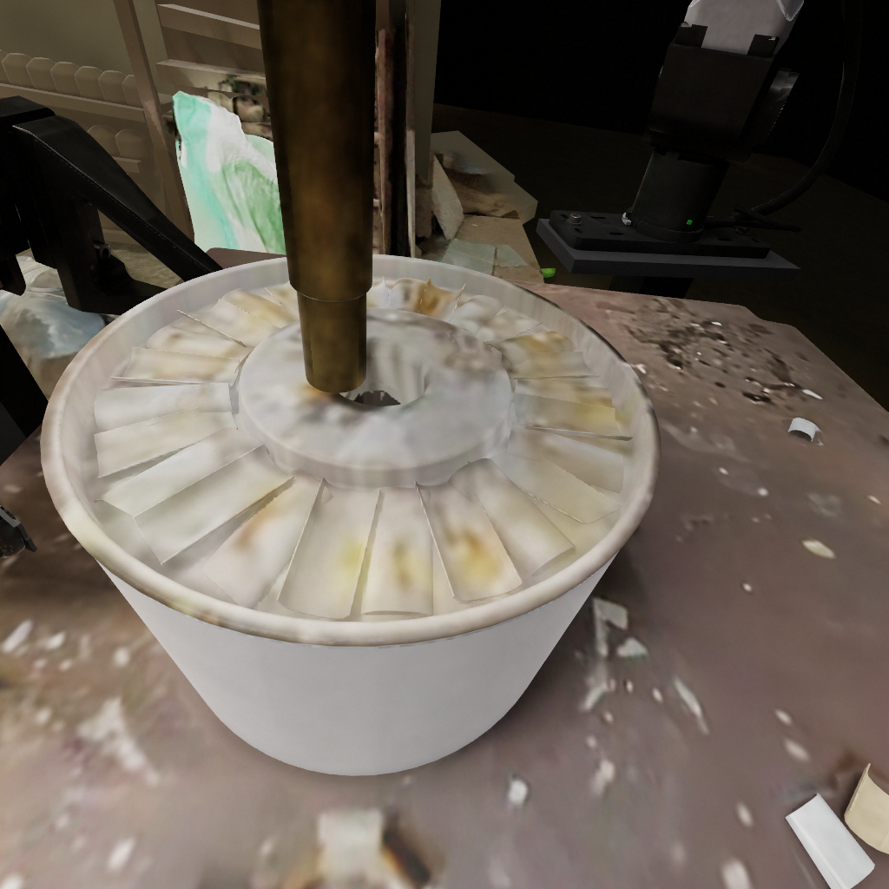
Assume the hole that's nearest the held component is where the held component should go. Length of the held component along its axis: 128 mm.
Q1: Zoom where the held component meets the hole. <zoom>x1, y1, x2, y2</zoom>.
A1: <zoom>110, 190, 520, 600</zoom>
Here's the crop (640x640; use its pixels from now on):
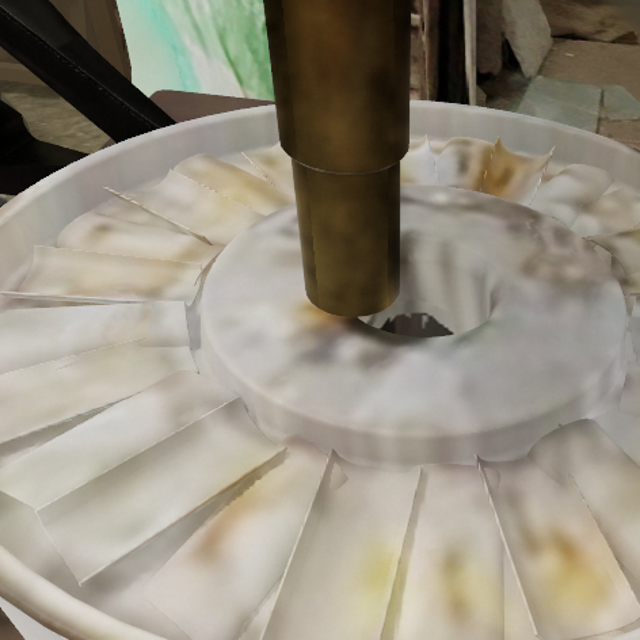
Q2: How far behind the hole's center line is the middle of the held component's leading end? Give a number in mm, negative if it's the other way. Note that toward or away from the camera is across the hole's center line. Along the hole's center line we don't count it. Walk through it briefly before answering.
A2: Lower end at [353, 289], hole at [423, 283]
Gap along the axis ≈ 3.3 mm
Pushed straight in, it lands at [354, 308]
Its miss has a component of 25.2 px toward the viewer
Scale that way ≈ 3.96 px/mm
Offset = 25.2 / 3.96 = 6.4 mm
=> -6.4
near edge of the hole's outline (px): [427, 335]
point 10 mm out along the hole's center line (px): [424, 226]
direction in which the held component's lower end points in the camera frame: [-0.12, 0.72, 0.69]
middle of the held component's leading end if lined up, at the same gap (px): [423, 265]
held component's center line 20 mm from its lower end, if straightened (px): [344, 157]
